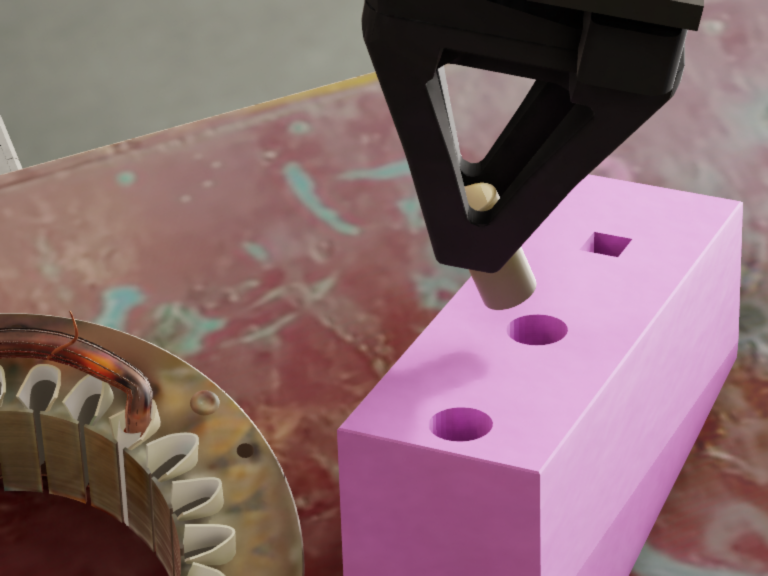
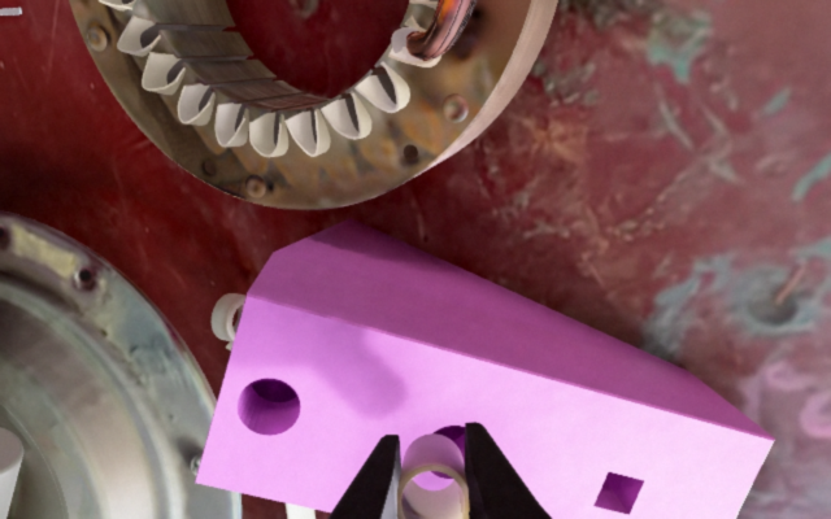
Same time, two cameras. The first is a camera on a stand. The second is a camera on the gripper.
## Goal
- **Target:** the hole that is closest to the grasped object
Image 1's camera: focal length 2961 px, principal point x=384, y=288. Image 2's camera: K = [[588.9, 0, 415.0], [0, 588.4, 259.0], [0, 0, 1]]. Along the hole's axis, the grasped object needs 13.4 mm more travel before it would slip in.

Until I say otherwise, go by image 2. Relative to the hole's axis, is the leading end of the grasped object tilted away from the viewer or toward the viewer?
Away
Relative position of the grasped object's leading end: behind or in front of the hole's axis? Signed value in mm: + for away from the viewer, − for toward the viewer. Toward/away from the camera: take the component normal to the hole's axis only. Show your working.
Image 2: leading end at x=433, y=464, hole at x=452, y=452
Image 1: leading end at x=510, y=292, hole at x=537, y=329
Let g be the gap along the axis, d the offset away from image 2's camera, and s the offset to the right in image 2
s ≈ -4.9 mm
In image 2 it looks 1.3 mm out along the axis: 0.54 g + 0.84 d + 0.03 s = 1.3
In image 1 it looks 8.7 mm out along the axis: 0.86 g + 0.07 d + 0.5 s = 8.7
Solving: g = 13.5 mm, d = -7.0 mm
So: -7.0
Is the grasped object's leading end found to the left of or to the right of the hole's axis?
Left
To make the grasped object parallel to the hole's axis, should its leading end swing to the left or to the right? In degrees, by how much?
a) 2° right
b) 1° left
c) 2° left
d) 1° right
c
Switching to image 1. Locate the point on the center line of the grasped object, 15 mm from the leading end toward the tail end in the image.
x=487, y=241
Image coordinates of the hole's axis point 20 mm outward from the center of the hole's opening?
x=536, y=255
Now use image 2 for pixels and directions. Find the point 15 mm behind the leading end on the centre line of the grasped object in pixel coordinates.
x=433, y=484
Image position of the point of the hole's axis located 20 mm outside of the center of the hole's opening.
x=466, y=505
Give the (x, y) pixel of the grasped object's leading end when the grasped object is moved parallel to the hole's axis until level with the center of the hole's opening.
x=426, y=432
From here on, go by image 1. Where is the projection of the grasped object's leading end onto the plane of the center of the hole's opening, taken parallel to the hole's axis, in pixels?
x=510, y=342
